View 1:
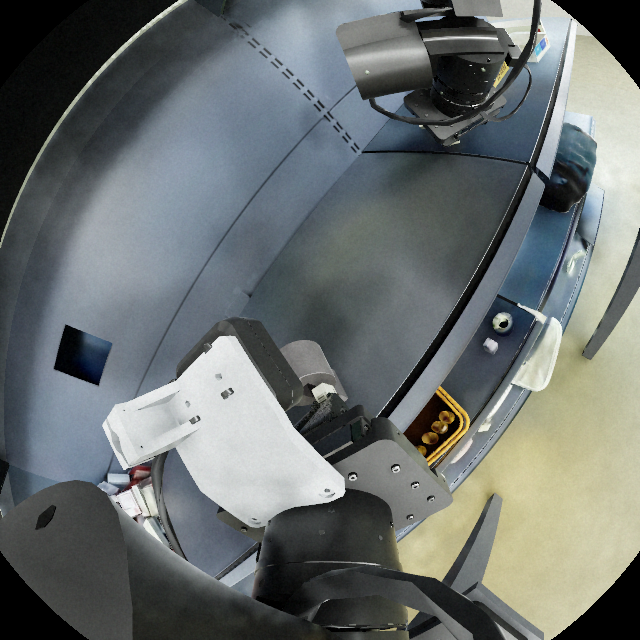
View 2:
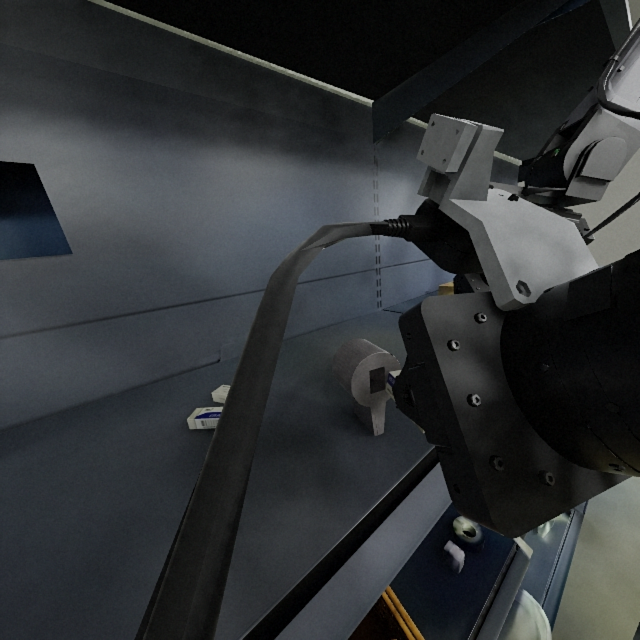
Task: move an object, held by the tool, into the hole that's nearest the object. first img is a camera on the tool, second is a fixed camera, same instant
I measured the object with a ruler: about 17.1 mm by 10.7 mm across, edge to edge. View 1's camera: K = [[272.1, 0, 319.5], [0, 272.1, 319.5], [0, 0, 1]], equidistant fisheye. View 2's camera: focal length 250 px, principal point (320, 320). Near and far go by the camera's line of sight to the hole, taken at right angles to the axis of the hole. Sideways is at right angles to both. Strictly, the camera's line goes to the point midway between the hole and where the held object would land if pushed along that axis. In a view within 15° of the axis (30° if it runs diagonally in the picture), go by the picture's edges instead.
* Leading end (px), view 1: (322, 387)
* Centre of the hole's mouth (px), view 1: (310, 390)
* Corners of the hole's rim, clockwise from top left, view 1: (296, 392), (307, 383), (323, 388), (312, 397)
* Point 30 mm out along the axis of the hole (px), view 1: (323, 423)
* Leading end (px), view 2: (392, 380)
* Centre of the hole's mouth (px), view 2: (377, 380)
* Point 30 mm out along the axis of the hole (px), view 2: (404, 401)
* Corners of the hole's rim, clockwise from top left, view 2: (369, 370), (384, 366), (385, 389), (370, 394)
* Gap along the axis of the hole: 4.2 mm
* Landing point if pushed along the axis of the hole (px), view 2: (389, 377)
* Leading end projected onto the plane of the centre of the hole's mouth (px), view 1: (320, 383)
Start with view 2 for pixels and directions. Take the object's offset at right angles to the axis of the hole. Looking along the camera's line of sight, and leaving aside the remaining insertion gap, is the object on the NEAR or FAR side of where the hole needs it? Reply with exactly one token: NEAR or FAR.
FAR
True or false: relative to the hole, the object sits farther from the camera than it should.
True
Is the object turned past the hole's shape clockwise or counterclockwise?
clockwise
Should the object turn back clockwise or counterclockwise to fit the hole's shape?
counterclockwise
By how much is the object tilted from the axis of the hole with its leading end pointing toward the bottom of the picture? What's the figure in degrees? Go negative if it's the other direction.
-8
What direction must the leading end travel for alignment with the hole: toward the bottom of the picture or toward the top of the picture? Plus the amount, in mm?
6.8 mm down
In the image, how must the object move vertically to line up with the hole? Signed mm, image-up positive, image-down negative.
-6.8 mm
